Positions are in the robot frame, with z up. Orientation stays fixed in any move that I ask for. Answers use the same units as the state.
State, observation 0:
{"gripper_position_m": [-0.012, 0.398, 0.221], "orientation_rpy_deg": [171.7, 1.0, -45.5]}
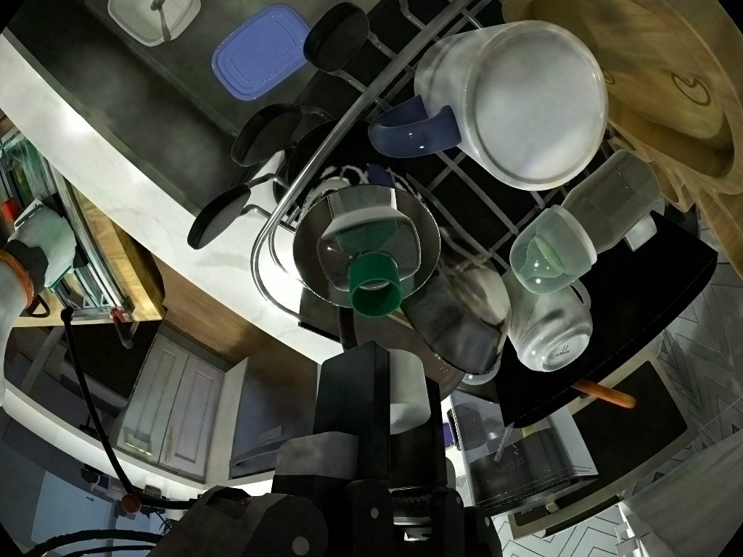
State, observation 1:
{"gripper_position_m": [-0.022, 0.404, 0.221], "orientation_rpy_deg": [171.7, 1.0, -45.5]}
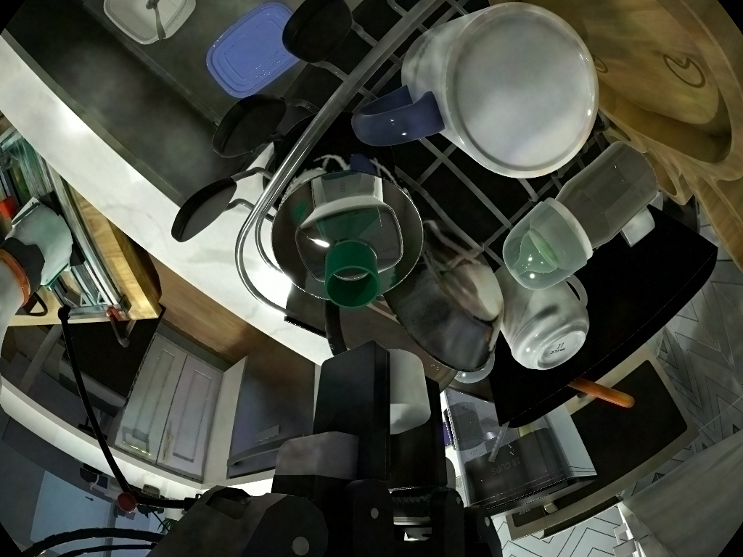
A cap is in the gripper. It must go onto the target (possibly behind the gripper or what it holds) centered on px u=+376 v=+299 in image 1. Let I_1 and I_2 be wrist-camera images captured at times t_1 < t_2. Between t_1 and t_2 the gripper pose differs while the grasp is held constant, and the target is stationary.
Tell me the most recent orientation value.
[171.7, 1.0, -45.5]
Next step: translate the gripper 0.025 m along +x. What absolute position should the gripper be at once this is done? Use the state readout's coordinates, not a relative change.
[0.003, 0.404, 0.221]
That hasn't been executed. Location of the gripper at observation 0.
[-0.012, 0.398, 0.221]
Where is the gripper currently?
[-0.022, 0.404, 0.221]
